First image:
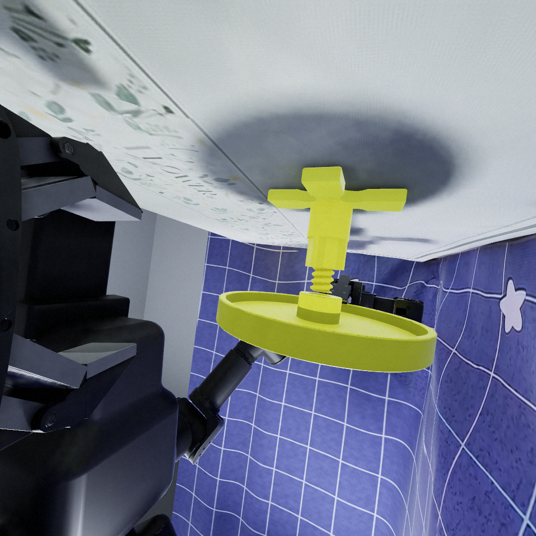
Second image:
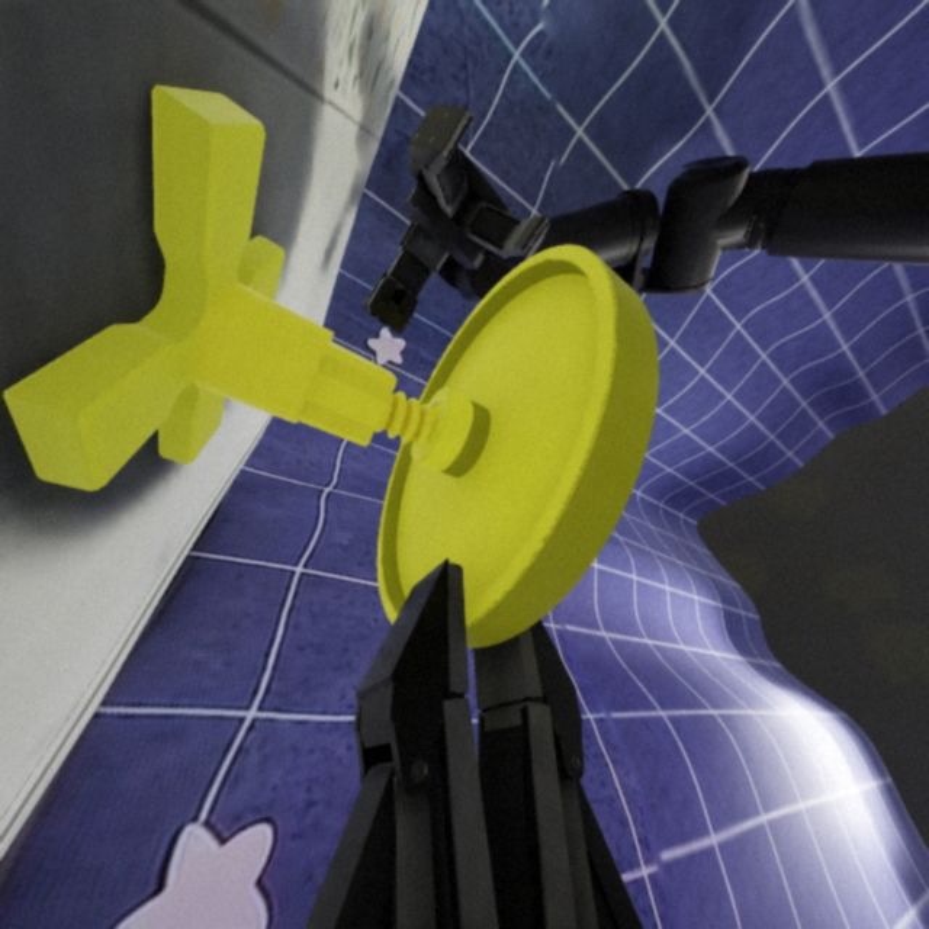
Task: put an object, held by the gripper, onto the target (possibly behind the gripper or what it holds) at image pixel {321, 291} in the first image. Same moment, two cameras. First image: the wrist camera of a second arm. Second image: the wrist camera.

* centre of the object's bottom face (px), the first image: (320, 294)
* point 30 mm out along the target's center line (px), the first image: (317, 321)
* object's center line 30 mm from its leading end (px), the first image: (316, 325)
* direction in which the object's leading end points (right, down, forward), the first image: [0.14, -0.99, 0.00]
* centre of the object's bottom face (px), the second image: (428, 424)
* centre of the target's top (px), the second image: (424, 430)
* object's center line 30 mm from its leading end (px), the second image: (477, 445)
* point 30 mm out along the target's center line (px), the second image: (474, 453)
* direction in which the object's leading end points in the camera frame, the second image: [-0.84, -0.34, -0.42]
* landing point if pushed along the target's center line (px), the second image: (423, 422)
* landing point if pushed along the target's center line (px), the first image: (321, 291)
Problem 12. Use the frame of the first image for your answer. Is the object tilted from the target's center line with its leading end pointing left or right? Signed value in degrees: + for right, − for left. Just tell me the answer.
1
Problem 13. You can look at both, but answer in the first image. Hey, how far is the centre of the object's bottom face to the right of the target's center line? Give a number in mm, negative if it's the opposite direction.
-1
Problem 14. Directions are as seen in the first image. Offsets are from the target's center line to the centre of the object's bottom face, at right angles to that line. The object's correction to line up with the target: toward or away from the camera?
Away
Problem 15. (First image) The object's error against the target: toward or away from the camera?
Toward
